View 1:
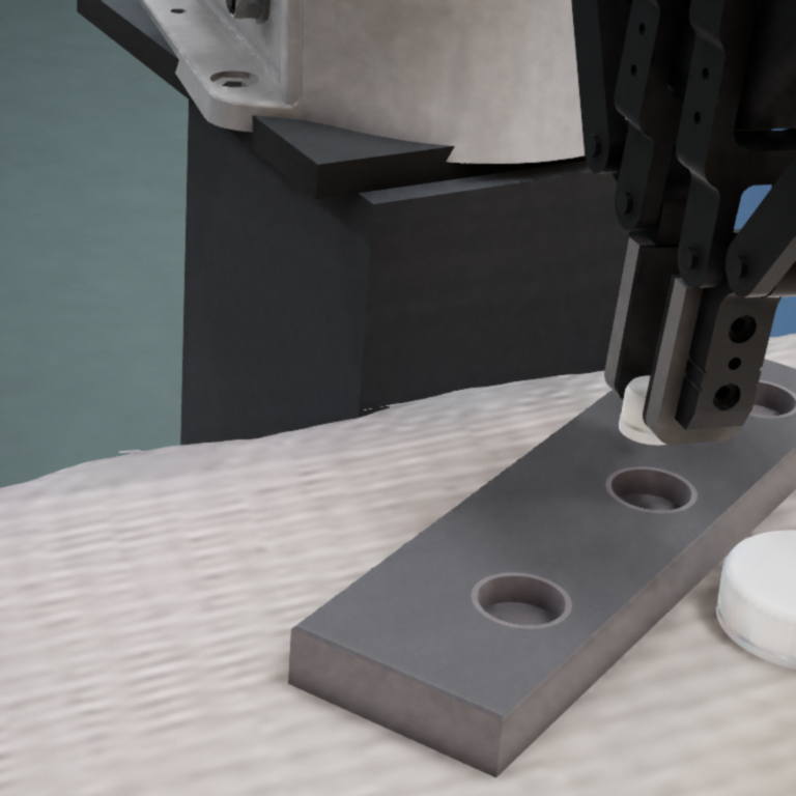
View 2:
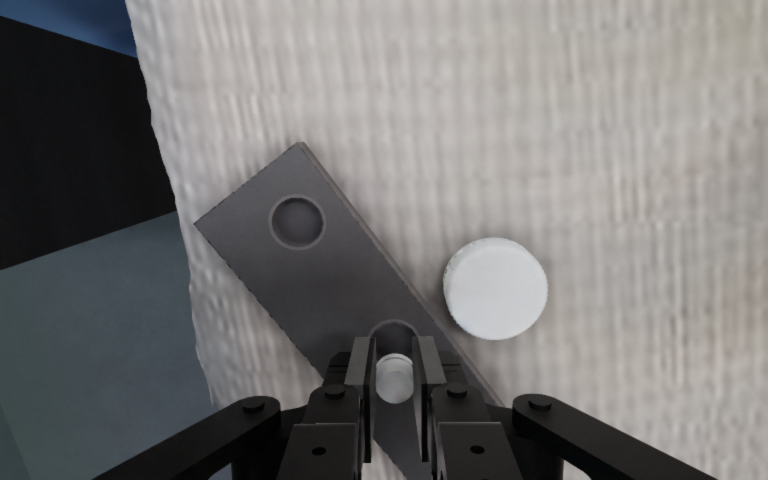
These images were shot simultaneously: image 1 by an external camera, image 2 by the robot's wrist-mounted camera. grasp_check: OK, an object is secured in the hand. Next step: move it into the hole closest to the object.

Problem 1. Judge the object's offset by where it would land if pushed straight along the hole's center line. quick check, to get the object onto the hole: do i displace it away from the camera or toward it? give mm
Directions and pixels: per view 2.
toward the camera, 2.8 mm
